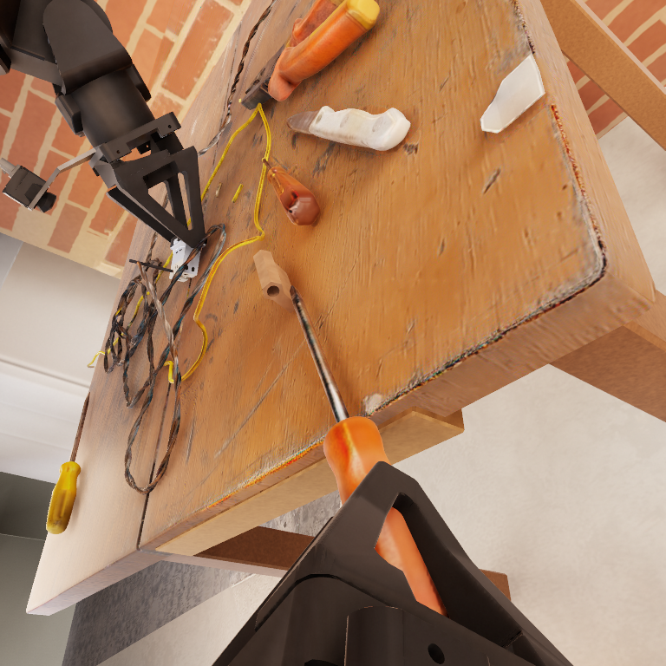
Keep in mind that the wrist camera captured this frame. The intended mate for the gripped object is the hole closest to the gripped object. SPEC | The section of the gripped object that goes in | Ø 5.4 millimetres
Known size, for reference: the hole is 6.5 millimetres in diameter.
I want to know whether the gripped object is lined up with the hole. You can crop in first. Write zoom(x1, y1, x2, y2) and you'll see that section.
zoom(230, 230, 330, 330)
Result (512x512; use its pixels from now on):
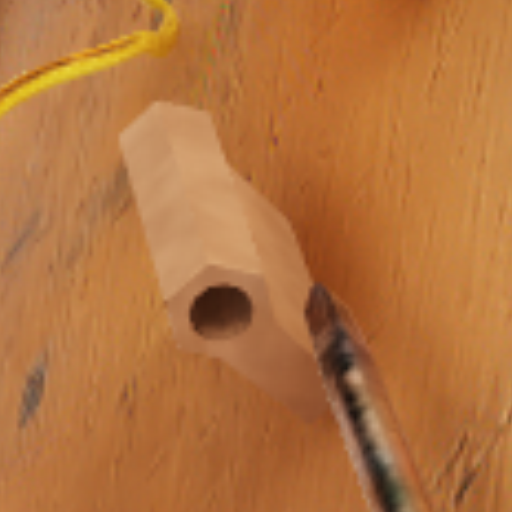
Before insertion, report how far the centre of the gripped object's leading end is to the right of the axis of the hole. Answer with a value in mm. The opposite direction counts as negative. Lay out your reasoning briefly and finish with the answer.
Leading end at x=317, y=286, hole at x=221, y=312
Gap along the axis ≈ 0.5 mm
Pushed straight in, it lands at x=316, y=283
Its miss has a component of 99.4 px to the right
Scale that way ≈ 10.02 px/mm
Offset = 99.4 / 10.02 = 9.9 mm
Answer: 9.9
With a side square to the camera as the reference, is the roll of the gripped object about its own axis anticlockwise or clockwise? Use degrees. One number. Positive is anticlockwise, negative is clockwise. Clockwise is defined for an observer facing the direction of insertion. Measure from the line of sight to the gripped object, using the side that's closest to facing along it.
25
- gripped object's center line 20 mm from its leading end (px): x=358, y=392
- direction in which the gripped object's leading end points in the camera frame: [-0.25, -0.57, 0.78]
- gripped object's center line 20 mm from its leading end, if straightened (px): x=355, y=390
